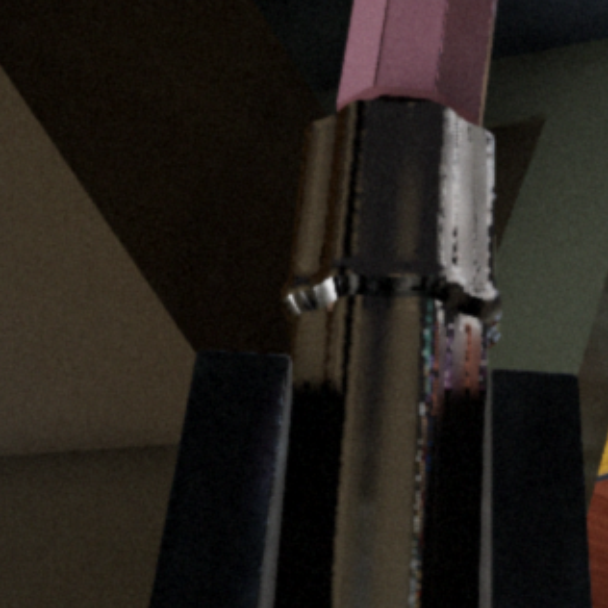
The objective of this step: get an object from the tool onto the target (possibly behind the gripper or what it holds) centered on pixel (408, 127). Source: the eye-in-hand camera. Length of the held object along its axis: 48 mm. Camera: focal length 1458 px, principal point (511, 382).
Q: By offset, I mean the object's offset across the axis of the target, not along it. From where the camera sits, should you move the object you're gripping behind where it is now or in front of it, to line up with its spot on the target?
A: Behind

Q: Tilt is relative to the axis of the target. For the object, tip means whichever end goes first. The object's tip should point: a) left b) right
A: b
